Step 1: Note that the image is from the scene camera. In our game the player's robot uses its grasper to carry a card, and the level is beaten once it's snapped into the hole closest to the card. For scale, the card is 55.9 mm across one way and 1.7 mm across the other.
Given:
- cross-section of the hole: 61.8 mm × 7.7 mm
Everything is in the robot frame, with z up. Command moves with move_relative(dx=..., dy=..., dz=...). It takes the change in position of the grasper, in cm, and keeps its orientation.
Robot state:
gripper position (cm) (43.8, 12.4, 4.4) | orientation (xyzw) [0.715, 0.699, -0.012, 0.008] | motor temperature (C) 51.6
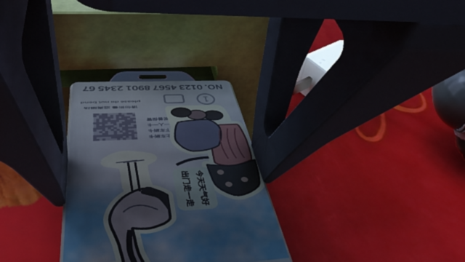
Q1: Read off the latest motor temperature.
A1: 51.6 C
